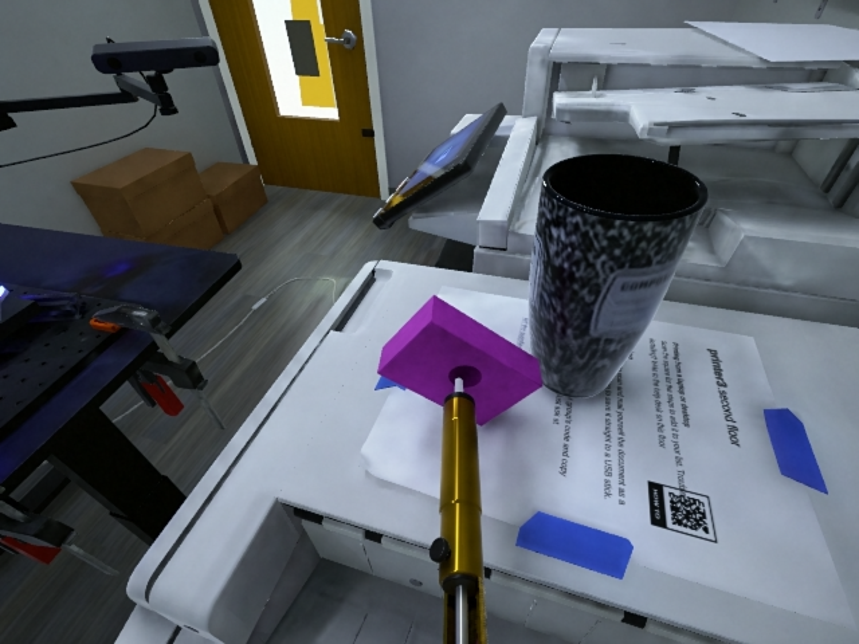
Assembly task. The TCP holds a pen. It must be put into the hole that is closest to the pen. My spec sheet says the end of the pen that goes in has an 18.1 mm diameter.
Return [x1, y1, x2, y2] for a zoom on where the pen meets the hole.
[400, 320, 540, 460]
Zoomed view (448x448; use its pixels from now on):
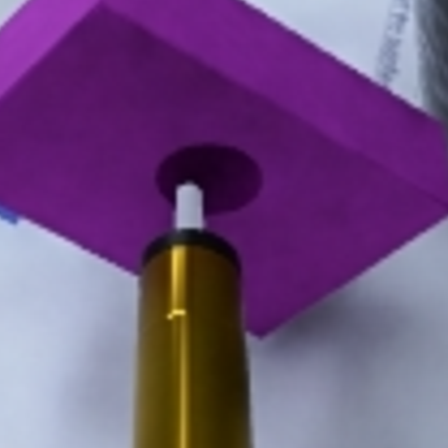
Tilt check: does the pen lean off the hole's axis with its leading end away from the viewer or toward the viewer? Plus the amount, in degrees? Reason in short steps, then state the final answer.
If it were straight, the pen would be seen about 50° from end-on
It's seen about 41° from end-on
Its tail end leans 50 - 41 = 9° toward the viewer, so its leading end points away from the viewer
=> Away, 9°
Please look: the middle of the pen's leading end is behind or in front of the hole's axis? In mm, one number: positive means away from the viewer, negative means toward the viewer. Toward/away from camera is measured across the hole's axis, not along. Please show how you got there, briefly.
Leading end at x=188, y=193, hole at x=209, y=180
Gap along the axis ≈ 3.1 mm
Pushed straight in, it lands at x=189, y=181
Its miss has a component of 1.6 px away from the viewer
Scale that way ≈ 3.29 px/mm
Offset = 1.6 / 3.29 = 0.5 mm
=> 0.5
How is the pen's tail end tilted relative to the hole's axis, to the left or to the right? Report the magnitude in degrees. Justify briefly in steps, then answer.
Leading end at x=188, y=193
50 mm back along its center line: x=191, y=391
If it were straight, that would be at x=183, y=419
The difference has a component of 7.2 px to the right
At about 5.94 px/mm, that's 7.2 / 5.94 = 1.2 mm
Its tail end leans asin(1.2 / 50) = 1° that way, so its leading end points to the left
=> Right, 1°
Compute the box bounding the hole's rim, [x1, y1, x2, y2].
[155, 143, 263, 214]
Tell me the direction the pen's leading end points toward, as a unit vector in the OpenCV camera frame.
[0.05, -0.54, 0.84]
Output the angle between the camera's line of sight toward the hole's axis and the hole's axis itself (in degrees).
49°
